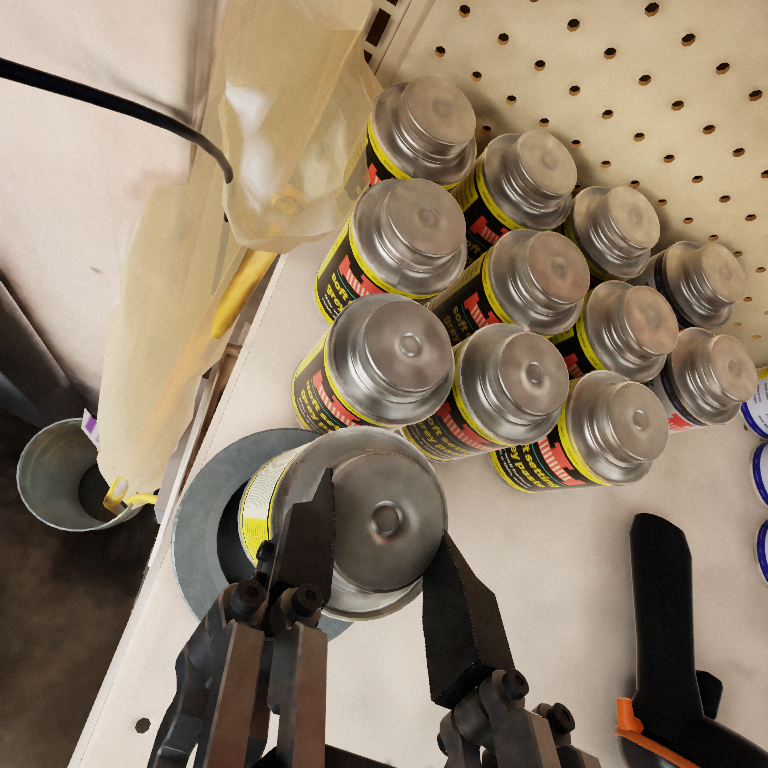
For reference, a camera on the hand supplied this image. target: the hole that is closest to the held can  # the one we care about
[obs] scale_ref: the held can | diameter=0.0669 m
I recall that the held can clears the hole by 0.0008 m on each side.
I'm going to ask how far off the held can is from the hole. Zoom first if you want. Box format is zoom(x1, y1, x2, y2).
zoom(150, 340, 490, 680)
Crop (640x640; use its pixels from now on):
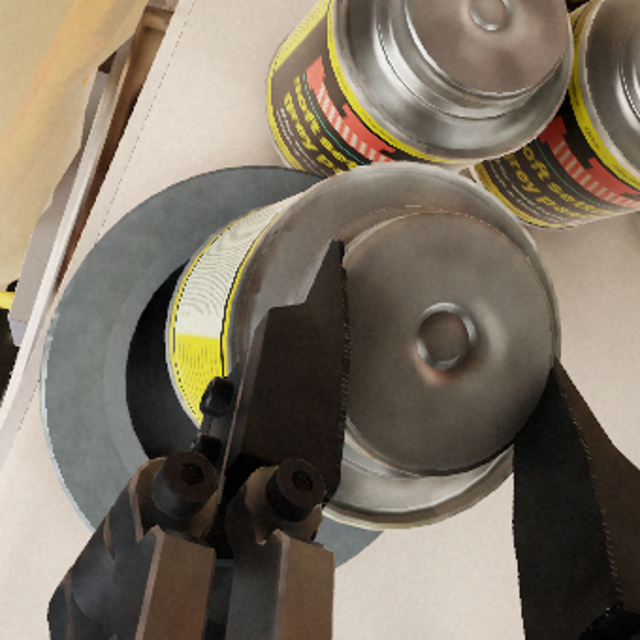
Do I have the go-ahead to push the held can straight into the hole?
No. Swing the held can's back end 2° up in the image, pivoting on its leading end. Shift the held can 7 mm left and 10 mm down in the image. Then slide it straight in.
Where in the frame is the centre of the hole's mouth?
(263, 368)
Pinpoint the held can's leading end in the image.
(295, 330)
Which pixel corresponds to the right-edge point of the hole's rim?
(388, 367)
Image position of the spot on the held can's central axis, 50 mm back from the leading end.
(356, 334)
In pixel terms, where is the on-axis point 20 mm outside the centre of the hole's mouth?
(281, 369)
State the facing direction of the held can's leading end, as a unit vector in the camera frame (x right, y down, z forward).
[-0.40, 0.21, 0.89]
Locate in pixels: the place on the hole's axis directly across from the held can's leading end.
(266, 368)
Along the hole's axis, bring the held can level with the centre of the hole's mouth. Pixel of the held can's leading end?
(292, 330)
